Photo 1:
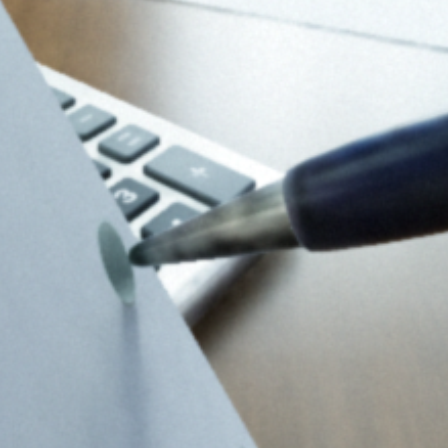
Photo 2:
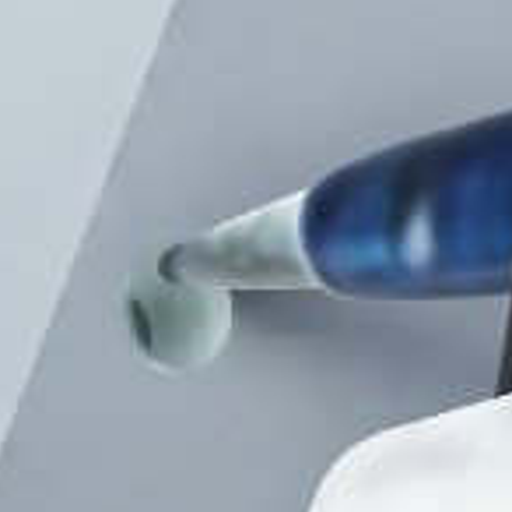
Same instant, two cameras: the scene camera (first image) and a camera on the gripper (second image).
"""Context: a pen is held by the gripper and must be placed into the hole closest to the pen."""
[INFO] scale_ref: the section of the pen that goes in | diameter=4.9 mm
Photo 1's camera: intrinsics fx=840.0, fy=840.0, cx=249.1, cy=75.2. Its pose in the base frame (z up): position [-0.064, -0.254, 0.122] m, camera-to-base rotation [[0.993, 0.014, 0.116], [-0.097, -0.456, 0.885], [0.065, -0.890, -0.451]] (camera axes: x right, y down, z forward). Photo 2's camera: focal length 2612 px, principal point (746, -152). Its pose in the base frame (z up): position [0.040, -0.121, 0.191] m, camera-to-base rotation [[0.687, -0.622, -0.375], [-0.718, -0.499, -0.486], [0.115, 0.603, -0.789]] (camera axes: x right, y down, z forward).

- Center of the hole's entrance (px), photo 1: (117, 261)
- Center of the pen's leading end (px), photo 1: (129, 258)
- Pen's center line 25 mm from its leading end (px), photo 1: (381, 187)
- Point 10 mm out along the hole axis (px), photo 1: (217, 223)
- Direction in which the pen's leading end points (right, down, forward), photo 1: [-0.92, 0.30, 0.24]
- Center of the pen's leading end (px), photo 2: (163, 268)
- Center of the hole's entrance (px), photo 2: (179, 308)
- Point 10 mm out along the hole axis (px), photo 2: (264, 278)
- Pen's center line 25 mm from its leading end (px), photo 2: (436, 220)
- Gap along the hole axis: 0.4 mm
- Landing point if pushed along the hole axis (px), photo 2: (159, 269)
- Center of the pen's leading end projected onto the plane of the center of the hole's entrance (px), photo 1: (126, 259)
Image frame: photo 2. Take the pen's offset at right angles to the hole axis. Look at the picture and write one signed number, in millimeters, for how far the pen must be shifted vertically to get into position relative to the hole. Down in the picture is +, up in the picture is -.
+2.8 mm
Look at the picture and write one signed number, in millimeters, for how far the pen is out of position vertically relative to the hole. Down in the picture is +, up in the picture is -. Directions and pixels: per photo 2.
-2.8 mm
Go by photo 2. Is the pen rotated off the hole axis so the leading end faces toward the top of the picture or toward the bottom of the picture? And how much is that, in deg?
Up, 7°
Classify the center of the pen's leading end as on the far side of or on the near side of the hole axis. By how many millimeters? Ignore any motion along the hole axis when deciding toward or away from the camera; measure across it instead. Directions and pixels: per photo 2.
Near side, 0.4 mm
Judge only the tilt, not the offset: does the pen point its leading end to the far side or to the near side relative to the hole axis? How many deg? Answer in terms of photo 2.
Near side, 6°
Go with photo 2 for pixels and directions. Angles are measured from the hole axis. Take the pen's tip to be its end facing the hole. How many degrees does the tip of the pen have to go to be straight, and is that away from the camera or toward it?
6°, away from the camera
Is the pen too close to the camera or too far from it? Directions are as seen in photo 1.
Too far
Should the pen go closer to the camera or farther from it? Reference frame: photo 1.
Closer
